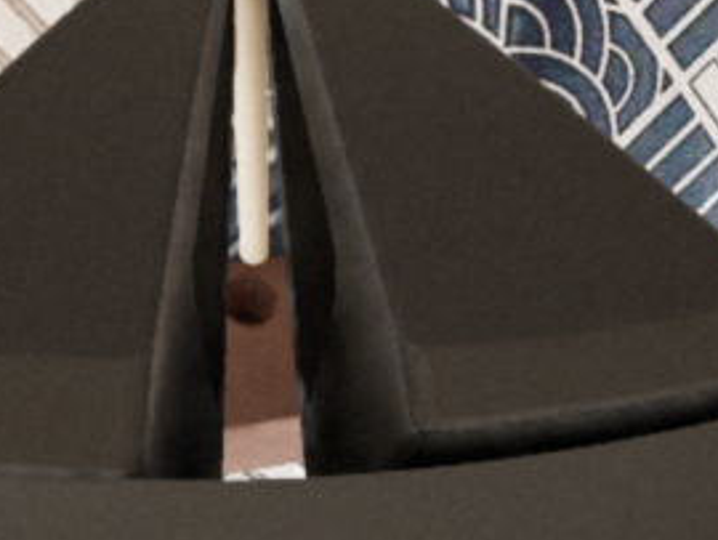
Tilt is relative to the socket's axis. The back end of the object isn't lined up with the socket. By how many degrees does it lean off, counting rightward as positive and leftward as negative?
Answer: -9°
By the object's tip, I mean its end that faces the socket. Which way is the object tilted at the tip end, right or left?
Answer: Right
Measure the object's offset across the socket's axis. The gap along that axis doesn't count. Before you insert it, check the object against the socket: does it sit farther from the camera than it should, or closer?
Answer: Farther
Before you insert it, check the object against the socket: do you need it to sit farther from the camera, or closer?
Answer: Closer
